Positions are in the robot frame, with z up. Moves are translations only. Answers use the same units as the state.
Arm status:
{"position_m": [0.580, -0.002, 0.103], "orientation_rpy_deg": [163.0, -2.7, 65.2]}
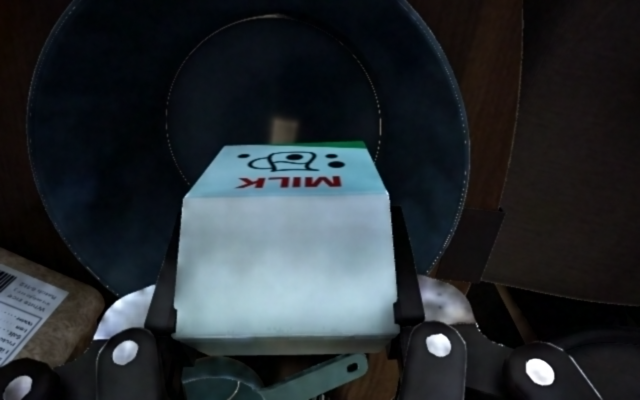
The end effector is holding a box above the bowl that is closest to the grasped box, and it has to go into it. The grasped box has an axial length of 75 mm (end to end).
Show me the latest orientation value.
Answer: [163.0, -2.7, 65.2]
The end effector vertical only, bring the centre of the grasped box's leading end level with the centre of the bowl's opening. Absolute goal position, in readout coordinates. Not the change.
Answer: [0.580, -0.002, 0.098]
